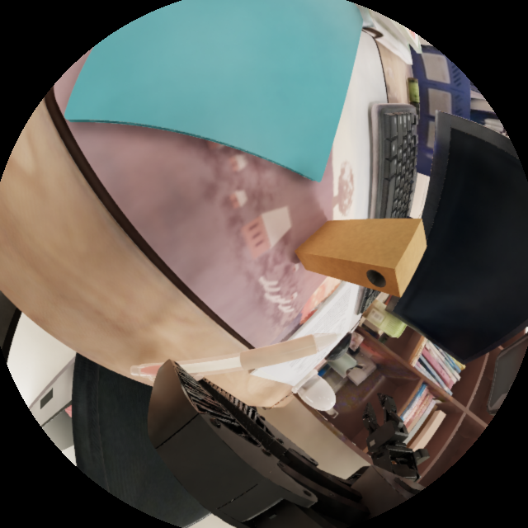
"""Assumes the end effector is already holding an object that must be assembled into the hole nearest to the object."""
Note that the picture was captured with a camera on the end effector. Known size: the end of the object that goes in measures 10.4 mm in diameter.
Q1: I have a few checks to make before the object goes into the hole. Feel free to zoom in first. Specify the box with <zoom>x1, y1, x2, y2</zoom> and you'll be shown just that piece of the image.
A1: <zoom>230, 230, 440, 440</zoom>
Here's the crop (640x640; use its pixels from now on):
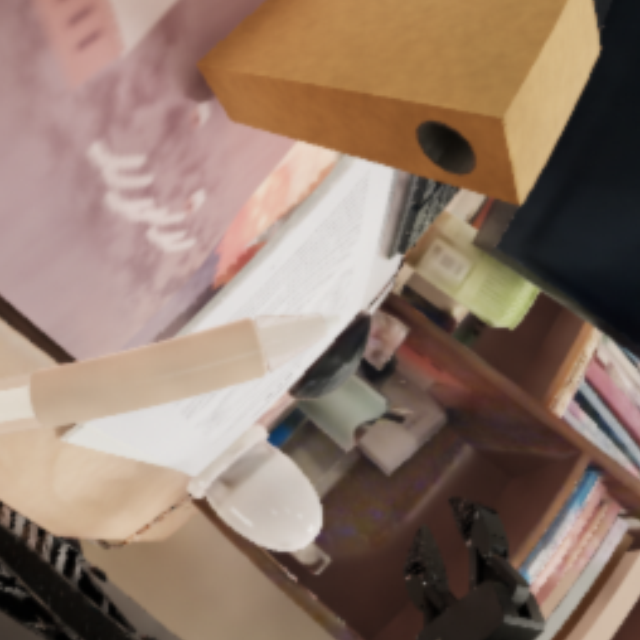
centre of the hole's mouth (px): (445, 148)
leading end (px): (339, 318)
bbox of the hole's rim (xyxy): [420, 123, 472, 172]
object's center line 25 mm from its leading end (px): (191, 365)
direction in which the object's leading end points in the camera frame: [0.95, -0.30, -0.09]
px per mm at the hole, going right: 5.4
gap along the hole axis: 35 mm
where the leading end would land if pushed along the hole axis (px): (455, 170)
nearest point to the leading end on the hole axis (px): (325, 298)
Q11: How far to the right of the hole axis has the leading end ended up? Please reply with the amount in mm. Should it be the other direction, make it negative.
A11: 4
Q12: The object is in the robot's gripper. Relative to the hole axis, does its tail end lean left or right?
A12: left
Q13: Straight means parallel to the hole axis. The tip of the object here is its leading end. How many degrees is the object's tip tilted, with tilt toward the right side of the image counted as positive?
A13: 30°
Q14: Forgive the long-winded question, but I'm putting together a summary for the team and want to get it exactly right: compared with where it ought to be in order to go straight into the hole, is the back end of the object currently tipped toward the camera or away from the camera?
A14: Away
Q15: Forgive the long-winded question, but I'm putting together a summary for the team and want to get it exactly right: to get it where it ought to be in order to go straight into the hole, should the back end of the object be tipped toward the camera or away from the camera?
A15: Toward
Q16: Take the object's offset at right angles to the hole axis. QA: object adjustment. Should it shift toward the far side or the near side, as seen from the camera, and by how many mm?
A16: Near side, 4 mm
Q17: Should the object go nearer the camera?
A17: Yes
